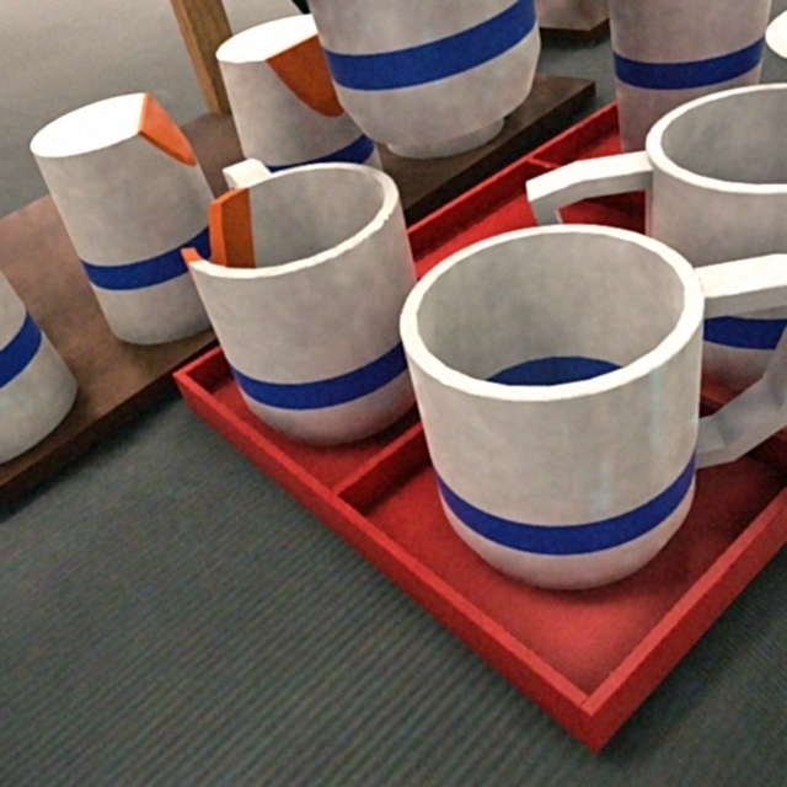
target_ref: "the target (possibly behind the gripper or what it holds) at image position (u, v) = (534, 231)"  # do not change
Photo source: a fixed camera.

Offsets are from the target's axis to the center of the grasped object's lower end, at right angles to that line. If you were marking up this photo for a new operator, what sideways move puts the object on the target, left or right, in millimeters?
Right, 21.5 mm

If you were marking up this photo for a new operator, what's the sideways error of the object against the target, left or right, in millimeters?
Left, 21.5 mm

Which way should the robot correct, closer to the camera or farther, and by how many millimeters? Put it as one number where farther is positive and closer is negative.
+13.9 mm

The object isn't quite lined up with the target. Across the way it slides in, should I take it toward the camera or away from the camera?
away

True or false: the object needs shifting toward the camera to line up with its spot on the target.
False

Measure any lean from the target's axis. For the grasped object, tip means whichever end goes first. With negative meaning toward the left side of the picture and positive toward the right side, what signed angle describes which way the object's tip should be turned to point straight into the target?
-3.6°
